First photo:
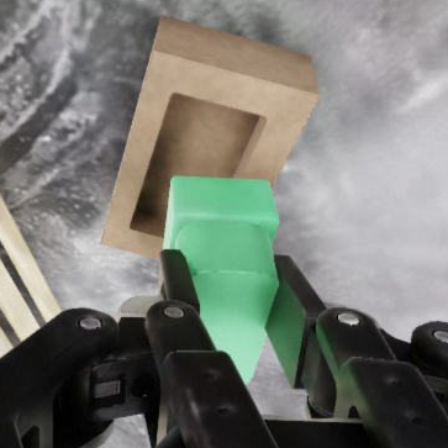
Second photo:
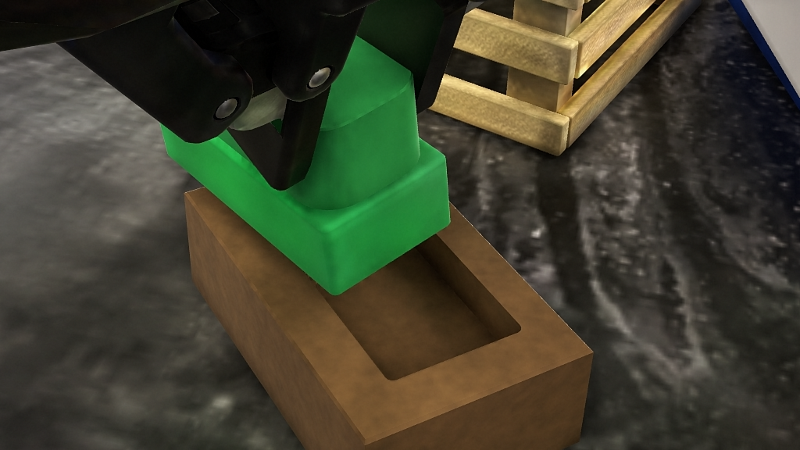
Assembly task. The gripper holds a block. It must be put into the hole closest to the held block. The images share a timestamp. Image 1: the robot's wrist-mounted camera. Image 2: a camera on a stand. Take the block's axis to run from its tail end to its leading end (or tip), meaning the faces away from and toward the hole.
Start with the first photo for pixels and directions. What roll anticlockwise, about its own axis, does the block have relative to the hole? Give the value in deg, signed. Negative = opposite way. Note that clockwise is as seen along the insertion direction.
10.0
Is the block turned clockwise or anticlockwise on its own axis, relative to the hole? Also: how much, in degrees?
anticlockwise, 10.0 degrees
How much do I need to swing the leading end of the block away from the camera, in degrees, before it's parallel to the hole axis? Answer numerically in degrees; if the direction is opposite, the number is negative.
1.0
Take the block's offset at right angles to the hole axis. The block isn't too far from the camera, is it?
Yes, it is.
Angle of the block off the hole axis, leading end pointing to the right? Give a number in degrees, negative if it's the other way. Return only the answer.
-7.0
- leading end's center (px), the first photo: (207, 246)
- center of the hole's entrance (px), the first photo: (191, 178)
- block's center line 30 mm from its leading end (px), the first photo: (215, 315)
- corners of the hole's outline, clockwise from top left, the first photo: (171, 91), (268, 117), (207, 249), (128, 228)
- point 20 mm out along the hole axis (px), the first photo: (188, 216)
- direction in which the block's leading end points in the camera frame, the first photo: [0.03, -0.65, 0.76]
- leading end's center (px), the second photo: (303, 186)
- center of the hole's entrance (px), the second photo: (382, 265)
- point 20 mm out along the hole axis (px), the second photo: (383, 193)
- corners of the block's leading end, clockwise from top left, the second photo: (165, 153), (277, 92), (453, 222), (334, 298)
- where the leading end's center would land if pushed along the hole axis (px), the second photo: (304, 241)
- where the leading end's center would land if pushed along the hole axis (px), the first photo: (209, 217)
